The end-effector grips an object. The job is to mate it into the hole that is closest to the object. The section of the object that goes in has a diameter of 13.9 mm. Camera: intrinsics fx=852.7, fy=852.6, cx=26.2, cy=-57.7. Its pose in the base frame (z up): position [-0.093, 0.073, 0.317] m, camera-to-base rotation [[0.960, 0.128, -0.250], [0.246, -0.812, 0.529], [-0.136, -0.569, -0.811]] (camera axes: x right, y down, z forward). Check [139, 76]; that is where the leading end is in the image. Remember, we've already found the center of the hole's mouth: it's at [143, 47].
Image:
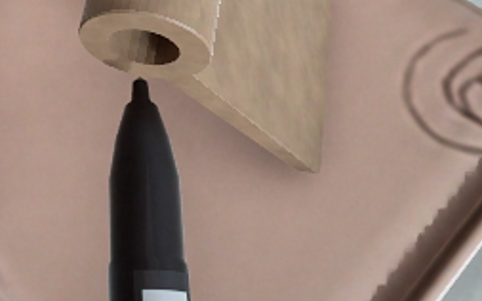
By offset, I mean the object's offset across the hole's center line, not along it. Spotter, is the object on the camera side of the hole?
No
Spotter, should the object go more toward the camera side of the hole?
Yes
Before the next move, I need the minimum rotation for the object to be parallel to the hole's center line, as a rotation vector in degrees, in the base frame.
[-5, 0, -12]
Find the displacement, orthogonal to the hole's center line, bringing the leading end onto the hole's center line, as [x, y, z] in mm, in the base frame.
[0.4, 0.0, 6.7]
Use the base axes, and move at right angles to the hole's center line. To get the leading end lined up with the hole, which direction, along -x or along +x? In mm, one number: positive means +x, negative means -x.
0.4
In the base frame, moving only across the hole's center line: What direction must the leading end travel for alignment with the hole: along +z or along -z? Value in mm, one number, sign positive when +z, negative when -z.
6.7
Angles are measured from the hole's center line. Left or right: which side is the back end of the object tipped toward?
Right
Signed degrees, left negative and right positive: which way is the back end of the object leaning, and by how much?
+13°
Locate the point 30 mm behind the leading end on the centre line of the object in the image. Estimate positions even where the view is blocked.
[146, 223]
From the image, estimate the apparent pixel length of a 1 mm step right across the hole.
4.9
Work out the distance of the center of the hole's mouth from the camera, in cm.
17.8 cm
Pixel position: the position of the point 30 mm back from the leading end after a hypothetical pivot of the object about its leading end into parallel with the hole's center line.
[112, 216]
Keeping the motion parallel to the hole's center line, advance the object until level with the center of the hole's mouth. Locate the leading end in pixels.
[142, 62]
